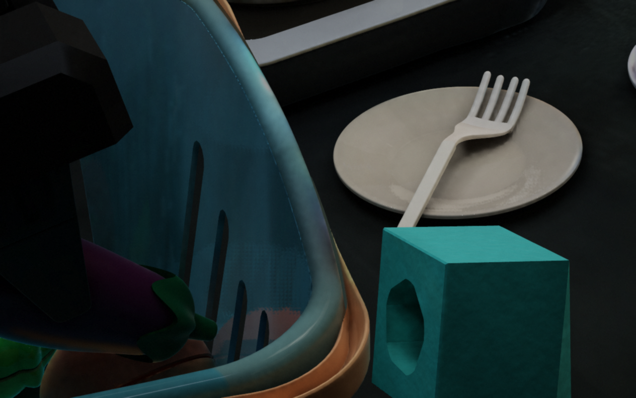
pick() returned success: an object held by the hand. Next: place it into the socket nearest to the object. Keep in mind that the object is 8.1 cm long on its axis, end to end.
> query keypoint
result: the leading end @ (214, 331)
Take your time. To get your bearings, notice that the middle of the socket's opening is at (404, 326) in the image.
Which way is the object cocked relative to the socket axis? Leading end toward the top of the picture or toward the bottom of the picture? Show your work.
Leading end at (214, 331)
30 mm back along its center line: (125, 308)
If it were straight, that would be at (117, 335)
The difference has a component of 26.6 px toward the top of the picture
At about 3.41 px/mm, that's 26.6 / 3.41 = 7.8 mm
Its tail end leans asin(7.8 / 30) = 15° that way, so its leading end points toward the bottom of the picture
Final answer: down
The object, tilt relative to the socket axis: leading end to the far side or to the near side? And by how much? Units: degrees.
far side, 8°
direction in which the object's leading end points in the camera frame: [0.85, 0.26, 0.46]
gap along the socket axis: 62.3 mm
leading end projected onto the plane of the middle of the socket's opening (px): (404, 325)
